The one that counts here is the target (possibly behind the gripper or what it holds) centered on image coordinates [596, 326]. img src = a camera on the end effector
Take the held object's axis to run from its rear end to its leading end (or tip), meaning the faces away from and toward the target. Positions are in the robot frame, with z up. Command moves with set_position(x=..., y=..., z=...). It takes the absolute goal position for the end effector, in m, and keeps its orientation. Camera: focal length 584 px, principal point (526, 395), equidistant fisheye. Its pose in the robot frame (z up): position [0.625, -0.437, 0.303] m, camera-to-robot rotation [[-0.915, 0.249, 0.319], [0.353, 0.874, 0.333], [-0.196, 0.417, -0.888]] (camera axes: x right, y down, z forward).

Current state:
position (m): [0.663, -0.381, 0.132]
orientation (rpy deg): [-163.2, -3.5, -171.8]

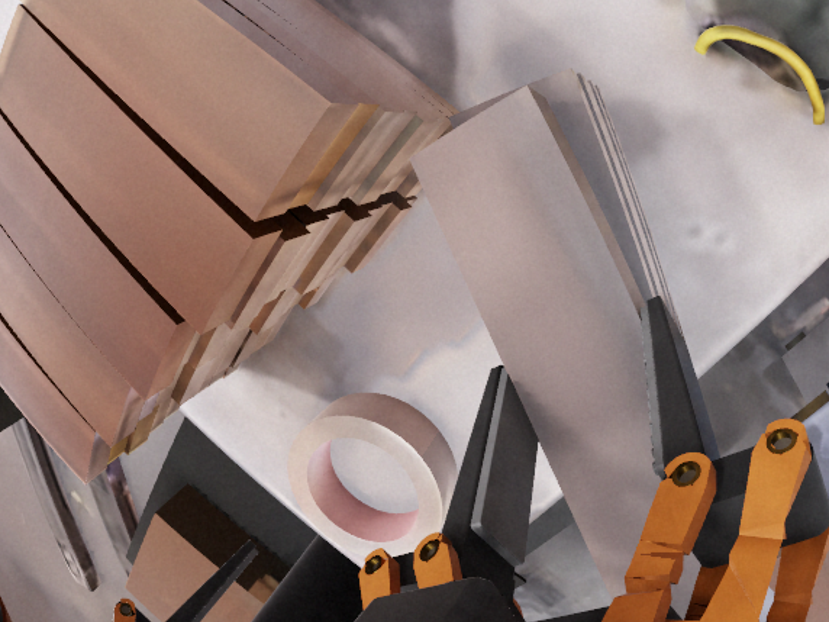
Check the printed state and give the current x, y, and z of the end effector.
[0.663, -0.381, 0.132]
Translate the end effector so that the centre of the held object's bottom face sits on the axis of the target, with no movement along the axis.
set_position(x=0.664, y=-0.389, z=0.132)
